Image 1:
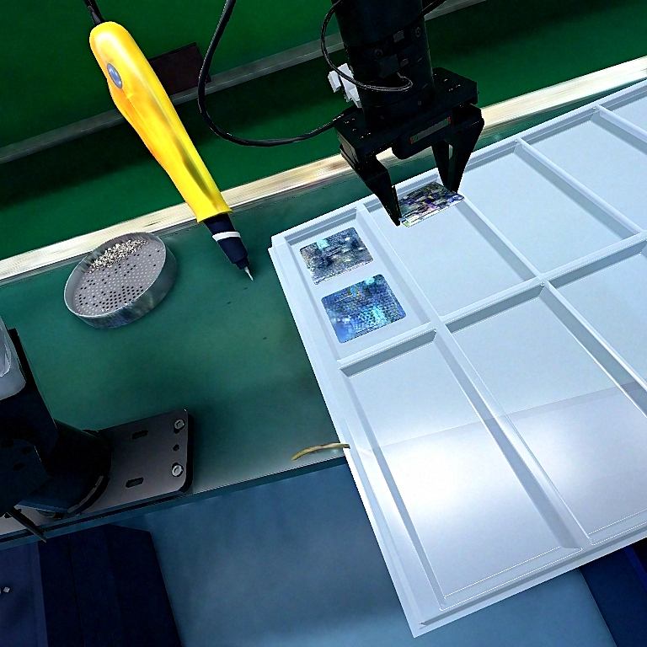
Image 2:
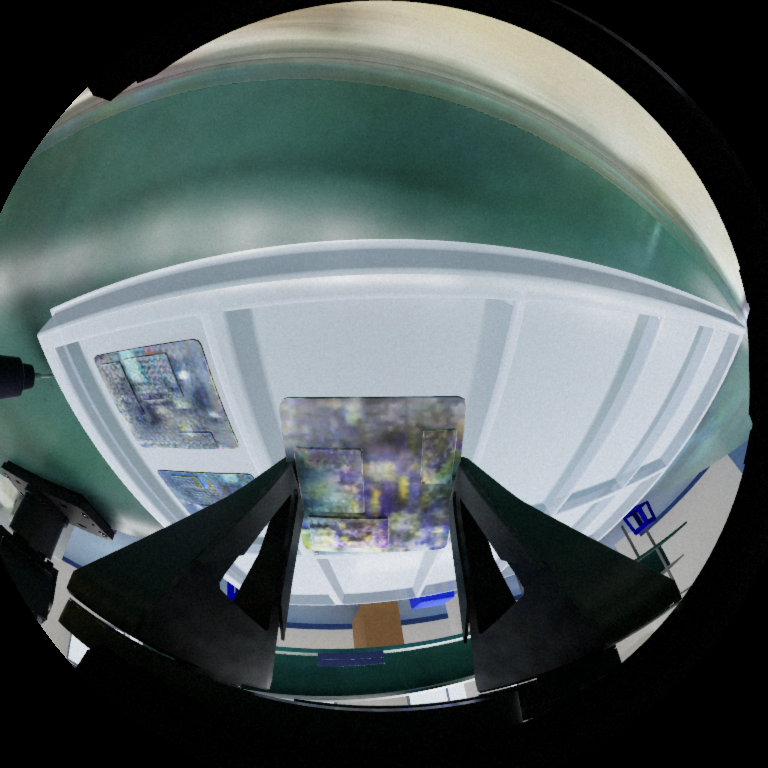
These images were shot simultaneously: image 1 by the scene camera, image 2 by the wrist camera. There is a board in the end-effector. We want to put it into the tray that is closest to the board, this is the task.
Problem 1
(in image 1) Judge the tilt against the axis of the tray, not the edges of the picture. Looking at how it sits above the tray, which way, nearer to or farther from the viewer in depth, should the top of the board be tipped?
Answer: Toward the viewer
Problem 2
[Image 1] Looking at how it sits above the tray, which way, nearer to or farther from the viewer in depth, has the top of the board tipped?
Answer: Away from the viewer
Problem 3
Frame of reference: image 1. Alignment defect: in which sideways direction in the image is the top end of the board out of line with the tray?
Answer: Left
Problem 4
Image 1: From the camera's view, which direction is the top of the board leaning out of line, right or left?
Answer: Left
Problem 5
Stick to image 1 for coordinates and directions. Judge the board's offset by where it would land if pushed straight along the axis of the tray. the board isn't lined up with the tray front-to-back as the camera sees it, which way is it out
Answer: back, away from the camera
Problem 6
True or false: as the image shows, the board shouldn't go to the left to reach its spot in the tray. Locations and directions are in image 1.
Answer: True
